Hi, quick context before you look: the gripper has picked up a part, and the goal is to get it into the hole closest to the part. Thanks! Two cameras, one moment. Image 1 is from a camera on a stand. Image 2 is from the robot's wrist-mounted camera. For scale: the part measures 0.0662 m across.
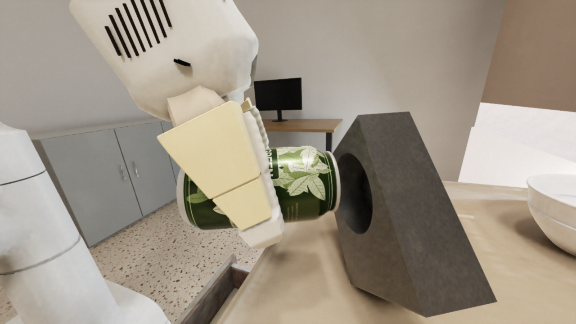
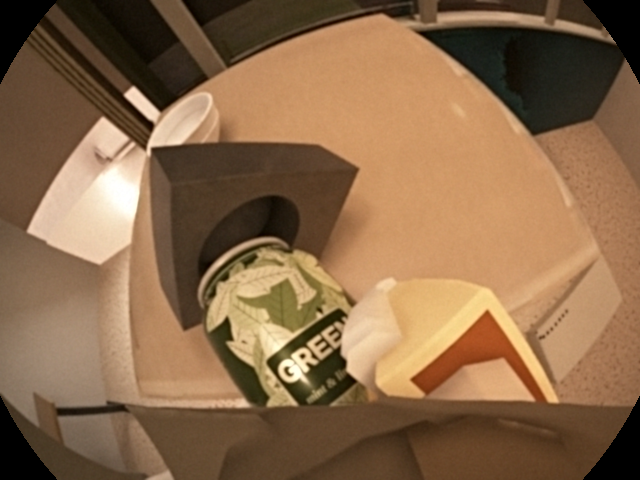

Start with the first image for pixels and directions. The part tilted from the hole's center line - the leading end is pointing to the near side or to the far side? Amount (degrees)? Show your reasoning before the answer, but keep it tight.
If it were straight, the part would be seen about 71° from end-on
It's seen about 74° from end-on
Its rear end leans 74 - 71 = 3° to the far side, so its leading end points to the near side
=> Near side, 3°
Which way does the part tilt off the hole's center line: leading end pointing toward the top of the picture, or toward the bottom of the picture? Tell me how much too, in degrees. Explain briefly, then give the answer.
Leading end at [330, 181]
50 mm back along its center line: [275, 185]
If it were straight, that would be at [275, 187]
The difference has a component of 2.2 px toward the top of the picture
At about 1.14 px/mm, that's 2.2 / 1.14 = 1.9 mm
Its rear end leans asin(1.9 / 50) = 2° that way, so its leading end points toward the bottom of the picture
=> Down, 2°
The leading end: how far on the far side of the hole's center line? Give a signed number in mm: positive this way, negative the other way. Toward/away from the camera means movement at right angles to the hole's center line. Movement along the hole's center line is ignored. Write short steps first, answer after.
The first image: leading end at [330, 181], hole at [350, 192]
The second image: leading end at [246, 278], hole at [253, 249]
Let g be the gap along the axis, d the offset away from the first image's camera, and s the offset downward in the first image
s ≈ -12.0 mm
In the first image it looks 15.3 mm out along the axis: 0.91 g + 0.4 d + 0.01 s = 15.3
In the second image it looks -13.0 mm across the axis (right is positive): -0.79 d + 0.61 s = -13.0
Solving: g = 13.8 mm, d = 7.2 mm
=> 7.2
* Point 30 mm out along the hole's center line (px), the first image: [316, 196]
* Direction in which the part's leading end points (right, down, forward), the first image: [0.99, -0.06, 0.08]
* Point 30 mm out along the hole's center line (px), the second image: [286, 285]
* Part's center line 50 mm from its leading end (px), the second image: [306, 356]
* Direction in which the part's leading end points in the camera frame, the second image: [-0.64, -0.63, 0.44]
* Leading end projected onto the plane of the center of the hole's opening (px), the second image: [232, 261]
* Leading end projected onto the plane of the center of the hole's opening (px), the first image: [344, 179]
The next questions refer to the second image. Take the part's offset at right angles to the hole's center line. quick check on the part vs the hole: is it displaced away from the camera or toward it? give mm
toward the camera, 4.4 mm
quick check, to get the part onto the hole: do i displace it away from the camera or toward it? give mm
away from the camera, 4.4 mm
